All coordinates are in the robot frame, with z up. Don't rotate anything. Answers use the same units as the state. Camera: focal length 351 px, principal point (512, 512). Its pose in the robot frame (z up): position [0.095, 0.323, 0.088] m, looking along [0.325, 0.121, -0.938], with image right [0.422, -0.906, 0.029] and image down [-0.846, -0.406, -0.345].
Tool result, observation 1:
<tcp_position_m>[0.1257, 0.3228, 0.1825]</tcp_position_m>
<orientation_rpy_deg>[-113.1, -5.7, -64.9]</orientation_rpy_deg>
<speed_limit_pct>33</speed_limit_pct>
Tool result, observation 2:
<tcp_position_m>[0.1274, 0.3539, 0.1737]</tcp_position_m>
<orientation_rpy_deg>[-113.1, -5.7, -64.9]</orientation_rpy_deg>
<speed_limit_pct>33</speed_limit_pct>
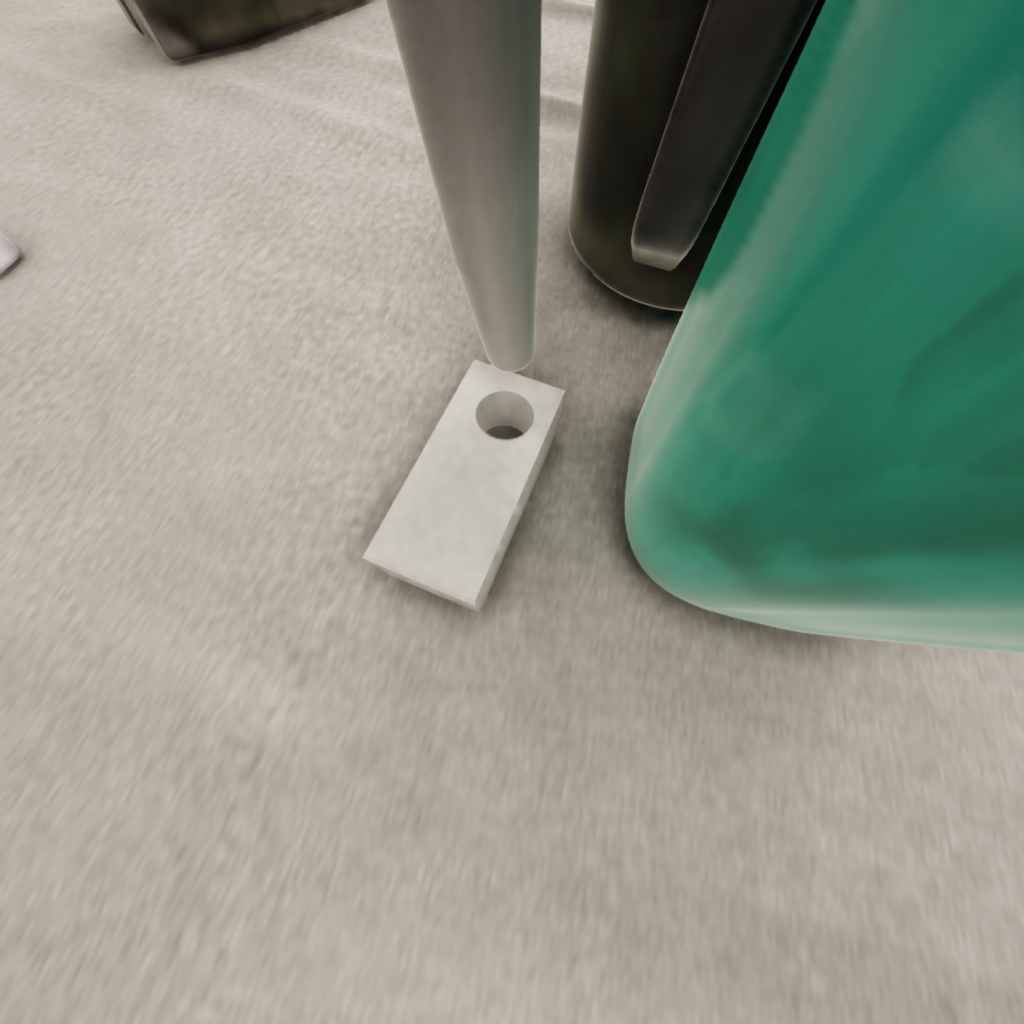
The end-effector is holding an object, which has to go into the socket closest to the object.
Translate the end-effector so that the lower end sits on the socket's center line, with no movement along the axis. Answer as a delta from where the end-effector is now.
[-0.0033, -0.0003, 0.0000]

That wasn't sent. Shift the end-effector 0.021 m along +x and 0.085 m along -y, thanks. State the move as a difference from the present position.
[0.0210, -0.0850, 0.0000]

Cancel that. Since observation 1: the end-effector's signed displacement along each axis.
[0.0017, 0.0311, -0.0088]

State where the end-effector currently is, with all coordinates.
[0.1274, 0.3539, 0.1737]
